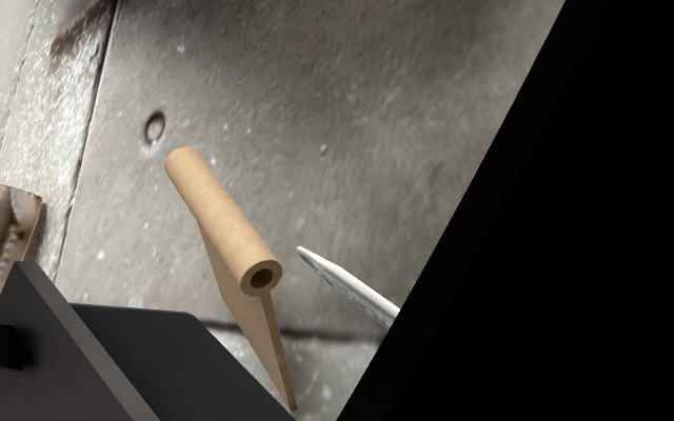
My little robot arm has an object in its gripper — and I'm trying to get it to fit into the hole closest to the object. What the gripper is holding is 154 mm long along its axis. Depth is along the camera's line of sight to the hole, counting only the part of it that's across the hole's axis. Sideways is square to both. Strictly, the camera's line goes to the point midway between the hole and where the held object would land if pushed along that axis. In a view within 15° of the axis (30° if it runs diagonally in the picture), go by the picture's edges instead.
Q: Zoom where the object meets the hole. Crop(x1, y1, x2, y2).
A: crop(190, 150, 360, 320)
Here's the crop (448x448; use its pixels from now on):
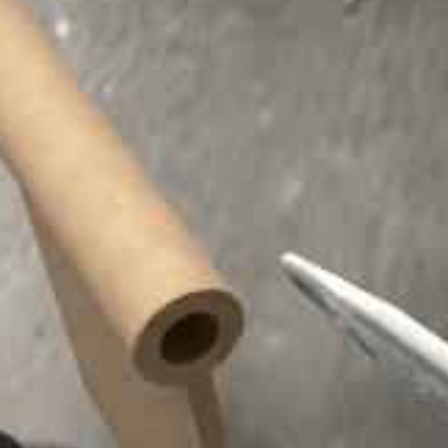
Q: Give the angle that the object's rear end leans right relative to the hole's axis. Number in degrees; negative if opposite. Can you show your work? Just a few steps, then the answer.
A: Leading end at [286, 261]
10 mm back along its center line: [356, 313]
If it were straight, that would be at [336, 326]
The difference has a component of 24.7 px right
At about 10.85 px/mm, that's 24.7 / 10.85 = 2.3 mm
Its rear end leans asin(2.3 / 10) = 13° that way, so its leading end points left
=> +13
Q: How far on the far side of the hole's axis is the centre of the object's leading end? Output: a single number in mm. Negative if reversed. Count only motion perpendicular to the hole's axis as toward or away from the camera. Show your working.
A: Leading end at [286, 261], hole at [189, 338]
Gap along the axis ≈ 1.5 mm
Pushed straight in, it lands at [279, 252]
Its miss has a component of 15.9 px closer to the camera
Scale that way ≈ 6.9 px/mm
Offset = 15.9 / 6.9 = 2.3 mm
=> -2.3
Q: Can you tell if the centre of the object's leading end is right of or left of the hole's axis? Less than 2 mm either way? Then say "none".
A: right
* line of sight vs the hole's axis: 49 degrees
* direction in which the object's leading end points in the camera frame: [-0.69, -0.44, 0.58]
